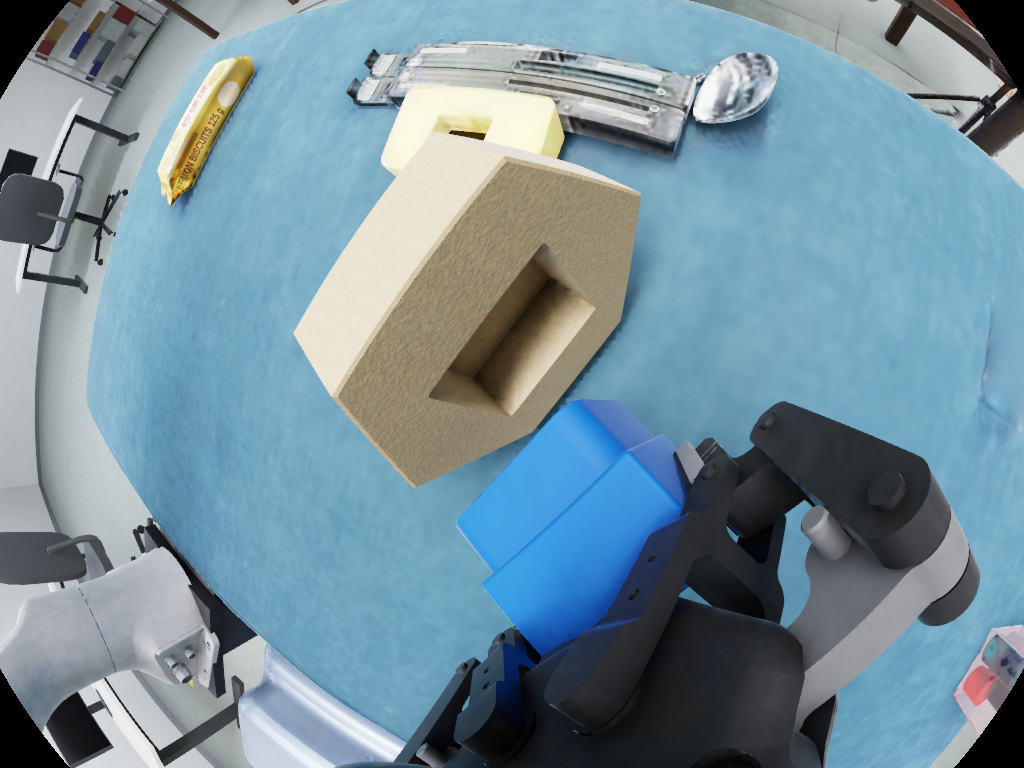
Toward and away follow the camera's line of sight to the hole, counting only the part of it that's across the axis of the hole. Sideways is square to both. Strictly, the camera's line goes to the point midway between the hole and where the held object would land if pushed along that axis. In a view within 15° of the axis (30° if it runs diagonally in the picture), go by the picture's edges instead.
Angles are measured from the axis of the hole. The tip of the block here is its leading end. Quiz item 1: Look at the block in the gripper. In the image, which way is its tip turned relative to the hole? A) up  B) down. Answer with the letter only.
A

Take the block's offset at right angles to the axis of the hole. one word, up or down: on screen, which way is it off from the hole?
down

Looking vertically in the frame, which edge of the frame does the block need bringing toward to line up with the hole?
The top edge

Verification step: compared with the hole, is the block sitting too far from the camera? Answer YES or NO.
NO

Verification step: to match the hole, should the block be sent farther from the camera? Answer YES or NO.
YES

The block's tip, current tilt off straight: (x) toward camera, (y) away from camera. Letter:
x

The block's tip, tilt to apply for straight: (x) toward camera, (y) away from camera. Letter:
y

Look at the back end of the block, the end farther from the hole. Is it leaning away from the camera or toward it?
Away
